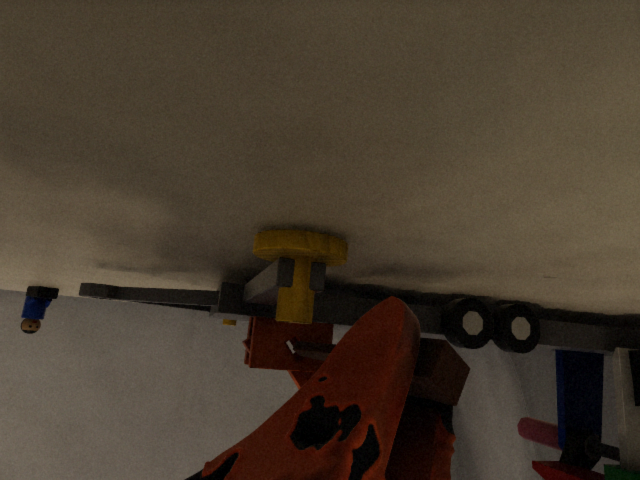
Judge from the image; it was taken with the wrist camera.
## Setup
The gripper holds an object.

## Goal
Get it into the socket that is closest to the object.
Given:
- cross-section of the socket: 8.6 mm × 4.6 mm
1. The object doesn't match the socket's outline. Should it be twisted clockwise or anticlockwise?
clockwise
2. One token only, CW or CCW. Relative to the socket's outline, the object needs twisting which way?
CW
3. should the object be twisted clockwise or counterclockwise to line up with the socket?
clockwise
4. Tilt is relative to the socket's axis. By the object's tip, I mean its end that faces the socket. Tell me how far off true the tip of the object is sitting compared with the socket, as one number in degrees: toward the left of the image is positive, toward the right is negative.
22°
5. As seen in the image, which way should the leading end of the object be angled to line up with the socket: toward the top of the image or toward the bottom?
bottom
